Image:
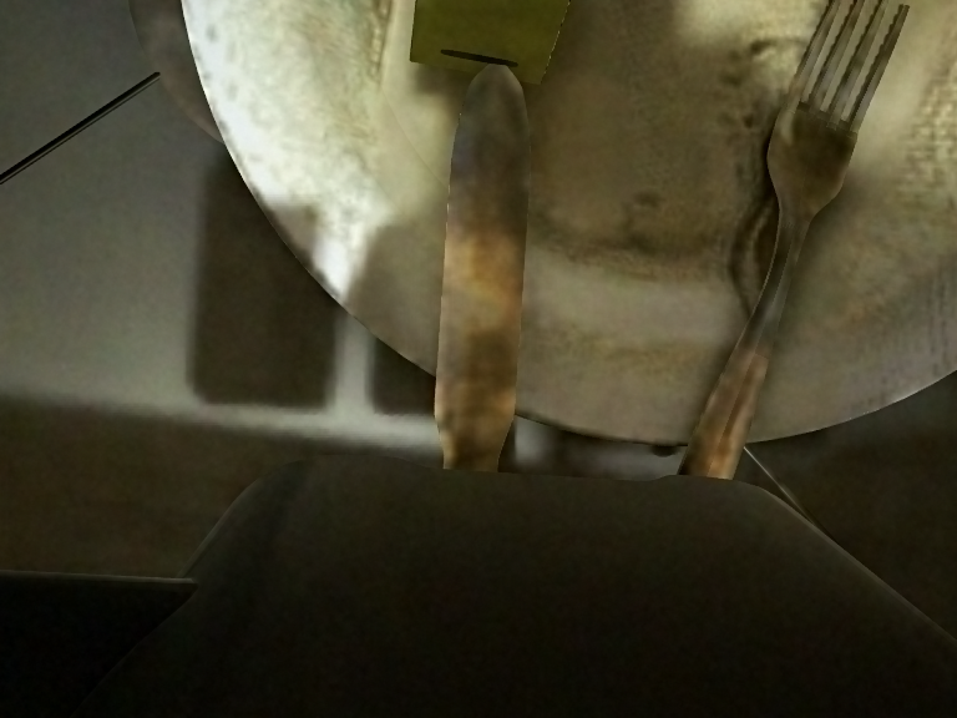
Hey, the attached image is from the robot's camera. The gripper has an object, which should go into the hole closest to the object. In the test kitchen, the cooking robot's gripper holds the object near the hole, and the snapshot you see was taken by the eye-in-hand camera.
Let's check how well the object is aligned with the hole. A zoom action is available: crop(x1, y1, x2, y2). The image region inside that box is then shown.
crop(300, 0, 680, 380)
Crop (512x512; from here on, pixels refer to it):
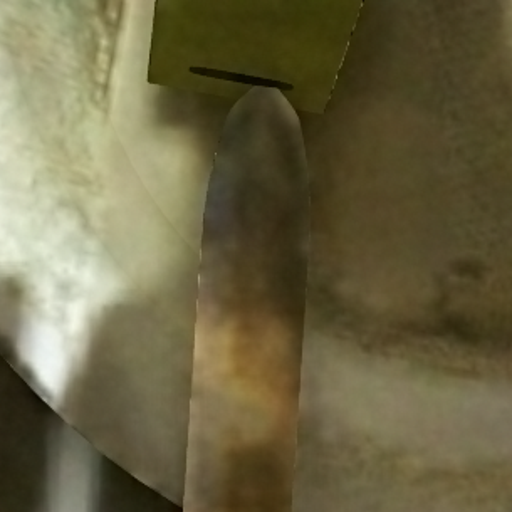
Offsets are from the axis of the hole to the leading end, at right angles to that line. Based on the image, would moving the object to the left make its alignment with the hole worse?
No
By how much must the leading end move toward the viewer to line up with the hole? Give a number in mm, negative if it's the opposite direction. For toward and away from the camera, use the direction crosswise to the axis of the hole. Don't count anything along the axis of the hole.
-9.8
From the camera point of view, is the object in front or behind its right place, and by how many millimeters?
In front, 9.8 mm
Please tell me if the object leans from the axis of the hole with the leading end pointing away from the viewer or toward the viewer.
Toward
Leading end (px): (266, 87)
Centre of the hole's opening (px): (241, 78)
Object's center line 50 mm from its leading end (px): (242, 390)
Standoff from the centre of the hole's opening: 10.8 mm
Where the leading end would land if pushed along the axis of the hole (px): (270, 37)
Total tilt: 21°
